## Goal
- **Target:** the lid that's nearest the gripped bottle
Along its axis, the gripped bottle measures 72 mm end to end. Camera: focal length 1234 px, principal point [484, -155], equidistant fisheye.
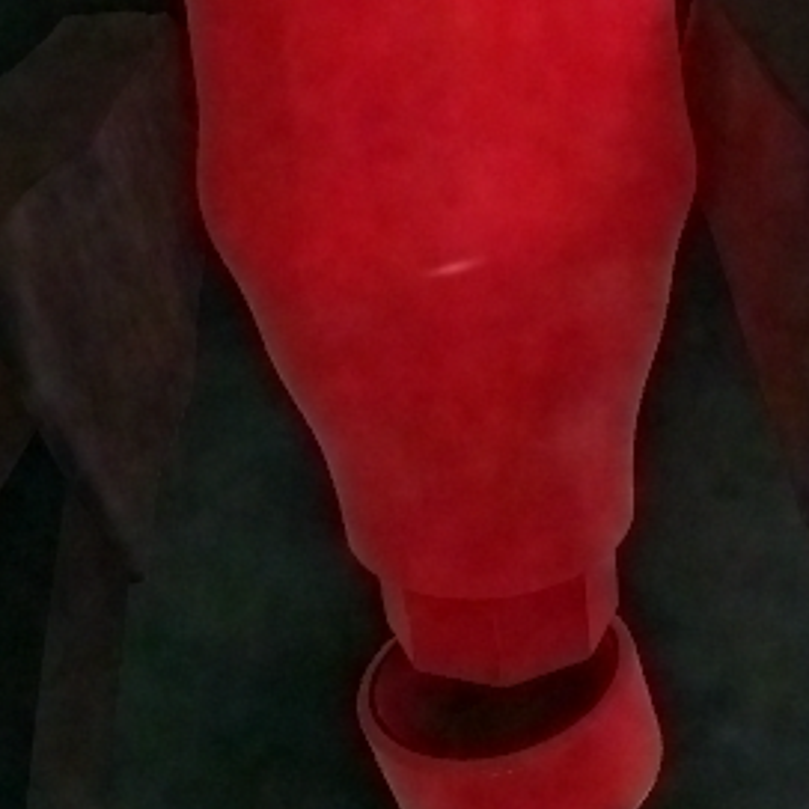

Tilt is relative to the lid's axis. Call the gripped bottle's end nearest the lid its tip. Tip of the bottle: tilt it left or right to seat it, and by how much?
Right by 9°

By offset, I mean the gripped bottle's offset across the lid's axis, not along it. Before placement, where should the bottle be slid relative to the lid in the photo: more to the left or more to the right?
It should be slid more to the left.

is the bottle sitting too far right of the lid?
yes
